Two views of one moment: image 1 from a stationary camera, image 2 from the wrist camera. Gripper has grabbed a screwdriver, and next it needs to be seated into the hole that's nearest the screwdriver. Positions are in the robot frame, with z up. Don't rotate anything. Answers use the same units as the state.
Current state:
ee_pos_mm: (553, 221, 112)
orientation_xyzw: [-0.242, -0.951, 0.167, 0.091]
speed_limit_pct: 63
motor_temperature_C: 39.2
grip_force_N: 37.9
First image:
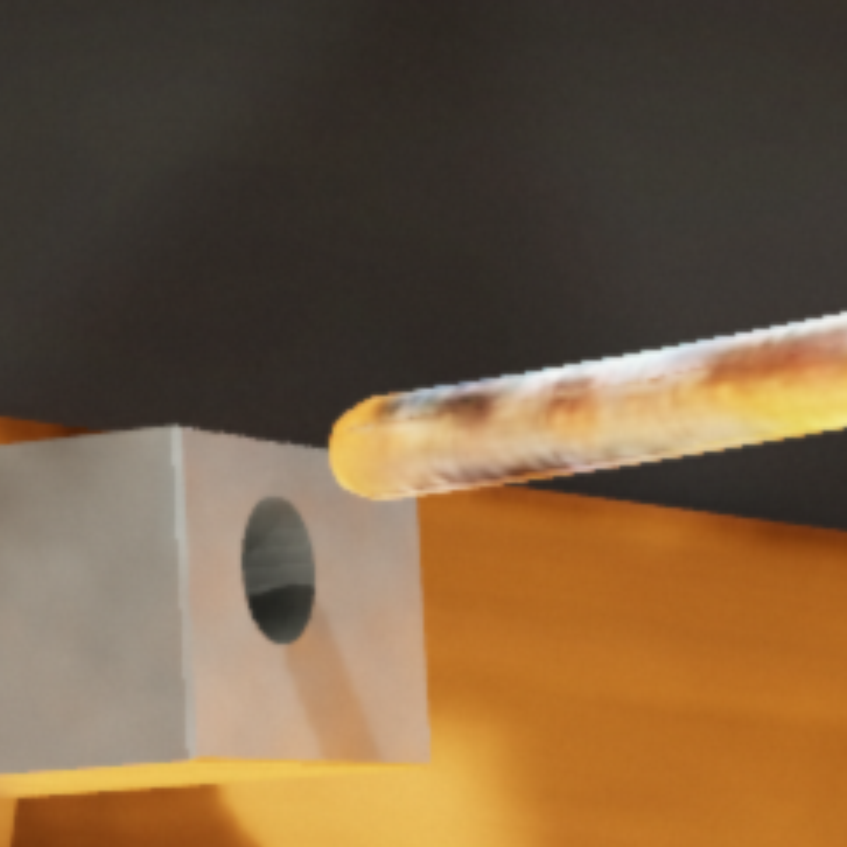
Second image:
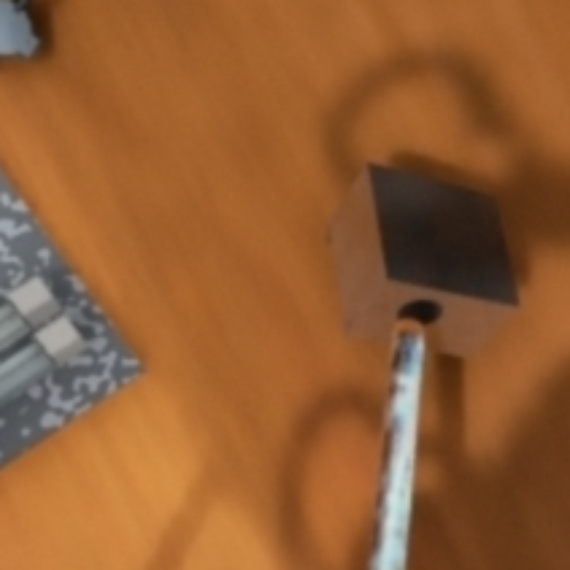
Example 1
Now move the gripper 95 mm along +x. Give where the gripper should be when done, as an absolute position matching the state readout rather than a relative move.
(648, 221, 112)
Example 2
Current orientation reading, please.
[-0.242, -0.951, 0.167, 0.091]
